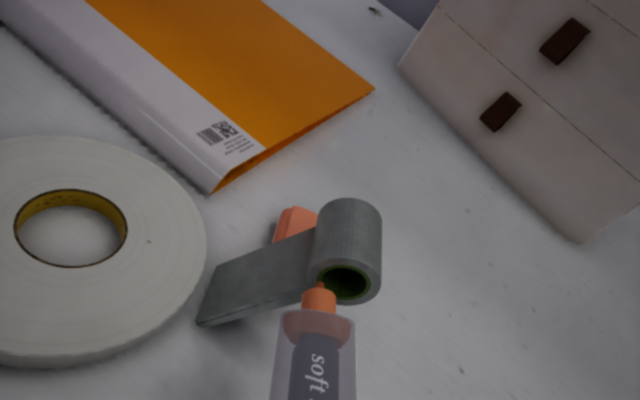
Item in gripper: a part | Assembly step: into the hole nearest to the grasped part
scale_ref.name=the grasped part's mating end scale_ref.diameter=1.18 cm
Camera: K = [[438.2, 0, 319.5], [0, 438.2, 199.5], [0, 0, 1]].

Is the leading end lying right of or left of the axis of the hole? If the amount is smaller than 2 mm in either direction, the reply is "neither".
Left

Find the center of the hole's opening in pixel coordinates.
(343, 283)

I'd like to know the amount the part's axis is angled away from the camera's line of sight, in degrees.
52 degrees

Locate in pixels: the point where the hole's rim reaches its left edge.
(320, 280)

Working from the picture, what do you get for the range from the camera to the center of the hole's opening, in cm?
15.8 cm

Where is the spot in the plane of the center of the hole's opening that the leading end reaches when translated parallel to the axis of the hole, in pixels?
(320, 281)

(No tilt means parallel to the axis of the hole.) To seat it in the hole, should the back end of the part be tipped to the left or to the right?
left

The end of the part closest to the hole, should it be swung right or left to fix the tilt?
It should be swung right.

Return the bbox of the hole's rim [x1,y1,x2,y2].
[321, 267, 366, 297]

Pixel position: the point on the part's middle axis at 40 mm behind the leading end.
(313, 394)

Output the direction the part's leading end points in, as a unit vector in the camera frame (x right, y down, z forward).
[0.04, -0.65, 0.76]

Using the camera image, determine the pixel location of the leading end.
(320, 282)

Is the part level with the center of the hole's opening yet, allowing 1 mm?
Yes

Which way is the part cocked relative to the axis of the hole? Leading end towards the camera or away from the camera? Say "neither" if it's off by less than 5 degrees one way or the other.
neither

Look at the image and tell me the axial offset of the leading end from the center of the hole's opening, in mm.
0.7 mm

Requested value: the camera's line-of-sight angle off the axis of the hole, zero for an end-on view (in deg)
51 degrees

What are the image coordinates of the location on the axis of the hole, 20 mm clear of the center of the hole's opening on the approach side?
(338, 332)

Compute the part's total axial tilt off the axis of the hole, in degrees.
4 degrees
